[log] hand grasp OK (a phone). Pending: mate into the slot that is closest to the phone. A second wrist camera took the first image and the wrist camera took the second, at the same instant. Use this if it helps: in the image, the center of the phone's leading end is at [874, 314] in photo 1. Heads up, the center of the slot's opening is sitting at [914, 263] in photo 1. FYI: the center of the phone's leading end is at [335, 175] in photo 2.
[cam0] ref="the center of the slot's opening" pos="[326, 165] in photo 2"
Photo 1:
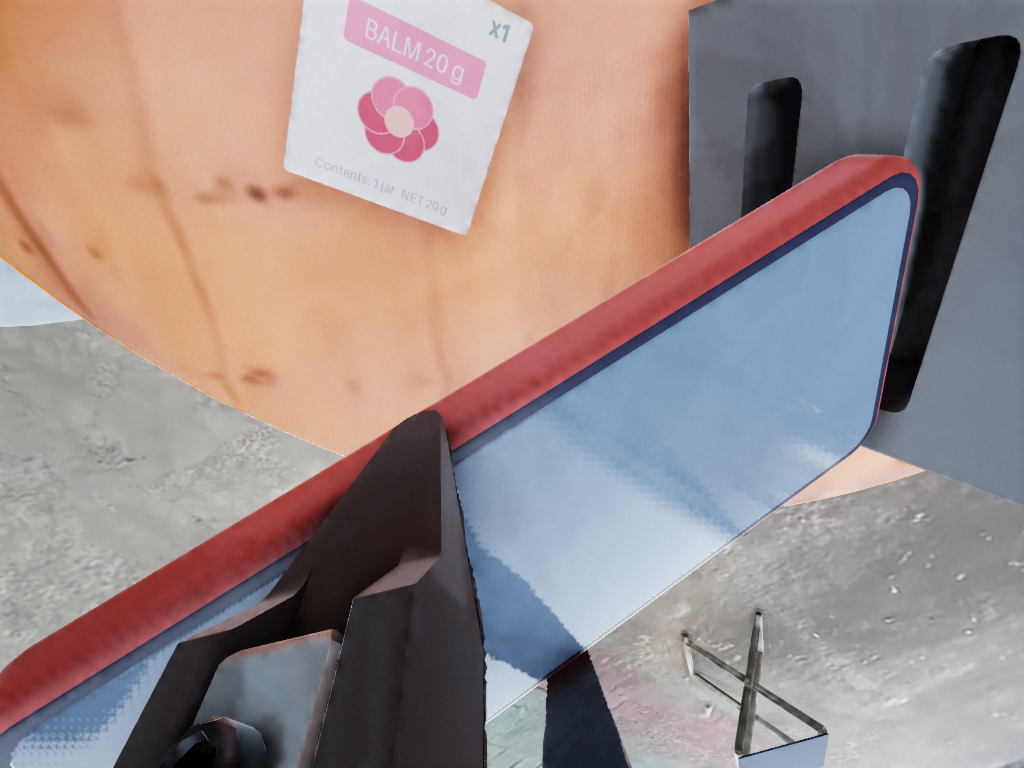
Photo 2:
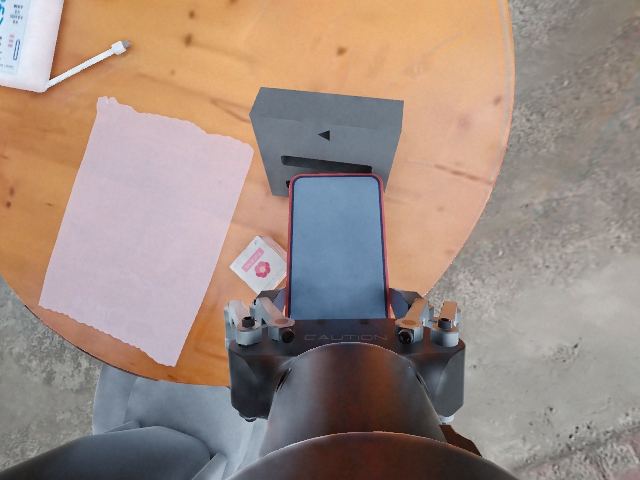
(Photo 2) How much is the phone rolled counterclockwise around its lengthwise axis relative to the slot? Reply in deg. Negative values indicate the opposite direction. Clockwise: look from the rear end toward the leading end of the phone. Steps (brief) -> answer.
Across its leading end, its midline runs from [296, 176] to [374, 175]
Matched to the slot, that would run from [296, 176] to [375, 174]
So it's rolled about 1° clockwise
=> -1
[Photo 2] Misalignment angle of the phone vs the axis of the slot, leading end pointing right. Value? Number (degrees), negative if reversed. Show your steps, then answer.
Leading end at [335, 175]
50 mm back along its center line: [336, 231]
If it were straight, that would be at [325, 225]
The difference has a component of 12.2 px right
At about 1.26 px/mm, that's 12.2 / 1.26 = 9.7 mm
Its rear end leans asin(9.7 / 50) = 11° that way, so its leading end points left
=> -11
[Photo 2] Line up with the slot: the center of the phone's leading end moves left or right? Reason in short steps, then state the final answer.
Leading end at [335, 175], slot at [326, 165]
Gap along the axis ≈ 7.5 mm
Pushed straight in, it lands at [337, 168]
Its miss has a component of 11.4 px right
Scale that way ≈ 1.16 px/mm
Offset = 11.4 / 1.16 = 9.8 mm
=> Left
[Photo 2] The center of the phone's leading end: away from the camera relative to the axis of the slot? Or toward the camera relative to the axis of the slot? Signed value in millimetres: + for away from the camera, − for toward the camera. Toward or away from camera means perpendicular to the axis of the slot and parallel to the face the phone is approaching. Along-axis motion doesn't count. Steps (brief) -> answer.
Photo 2: leading end at [335, 175], slot at [326, 165]
Photo 1: leading end at [874, 314], slot at [914, 263]
Let g be the gap along the axis, d the offset away from photo 2's camera, and s the offset to the right in photo 2
s ≈ 9.8 mm
In photo 2 it looks 6.3 mm out along the axis: 0.76 g + 0.65 d - 0.02 s = 6.3
In photo 1 it looks 3.3 mm across the axis (down is positive): -0.9 d + 0.44 s = 3.3
Solving: g = 7.6 mm, d = 1.1 mm
=> 1.1
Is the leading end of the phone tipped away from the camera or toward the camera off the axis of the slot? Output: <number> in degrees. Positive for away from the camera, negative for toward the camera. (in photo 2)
-10
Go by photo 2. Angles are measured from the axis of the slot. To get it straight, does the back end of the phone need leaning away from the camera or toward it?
Toward the camera
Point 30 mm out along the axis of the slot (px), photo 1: [845, 318]
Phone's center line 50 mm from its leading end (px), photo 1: [704, 430]
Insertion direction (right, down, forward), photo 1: [0.80, -0.46, 0.39]
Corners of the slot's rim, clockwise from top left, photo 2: [280, 154], [373, 166], [371, 176], [282, 164]
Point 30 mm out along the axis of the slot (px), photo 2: [319, 193]
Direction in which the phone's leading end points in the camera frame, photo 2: [0.00, -0.96, 0.27]
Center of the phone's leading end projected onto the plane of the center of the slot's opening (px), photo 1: [889, 302]
